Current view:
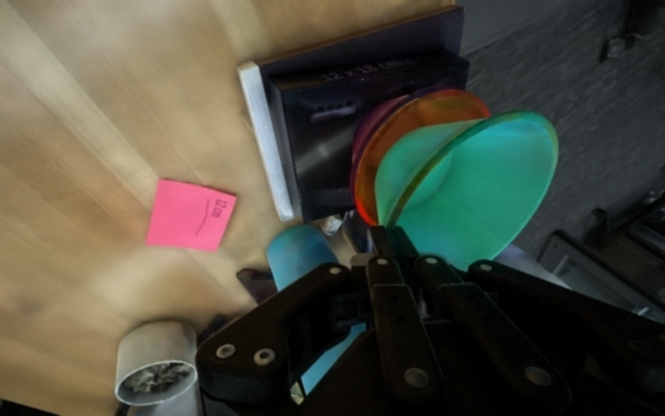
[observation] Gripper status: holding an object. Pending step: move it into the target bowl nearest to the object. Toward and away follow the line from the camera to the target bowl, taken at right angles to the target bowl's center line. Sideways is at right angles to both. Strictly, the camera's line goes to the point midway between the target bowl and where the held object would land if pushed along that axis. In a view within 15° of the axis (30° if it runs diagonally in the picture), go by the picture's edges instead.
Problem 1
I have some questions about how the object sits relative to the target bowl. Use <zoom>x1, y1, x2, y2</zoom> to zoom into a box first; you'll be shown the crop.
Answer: <zoom>200, 0, 550, 350</zoom>
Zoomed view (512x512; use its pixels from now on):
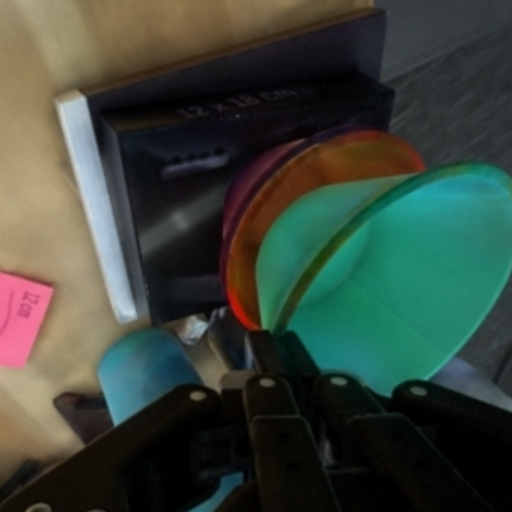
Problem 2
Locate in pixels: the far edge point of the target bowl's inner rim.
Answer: (378, 289)
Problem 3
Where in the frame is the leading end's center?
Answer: (312, 248)
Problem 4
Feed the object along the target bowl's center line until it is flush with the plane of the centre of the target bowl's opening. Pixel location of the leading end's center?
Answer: (297, 235)
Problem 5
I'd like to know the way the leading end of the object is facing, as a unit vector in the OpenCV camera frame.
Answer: [-0.42, -0.55, 0.72]
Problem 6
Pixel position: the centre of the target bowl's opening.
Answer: (332, 249)
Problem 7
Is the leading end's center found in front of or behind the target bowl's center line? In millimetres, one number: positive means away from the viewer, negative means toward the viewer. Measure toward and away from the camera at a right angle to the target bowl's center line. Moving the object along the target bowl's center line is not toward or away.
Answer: -26.2
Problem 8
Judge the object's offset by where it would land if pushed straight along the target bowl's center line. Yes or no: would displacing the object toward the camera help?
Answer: No
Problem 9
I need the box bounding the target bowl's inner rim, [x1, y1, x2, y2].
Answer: [236, 141, 421, 333]
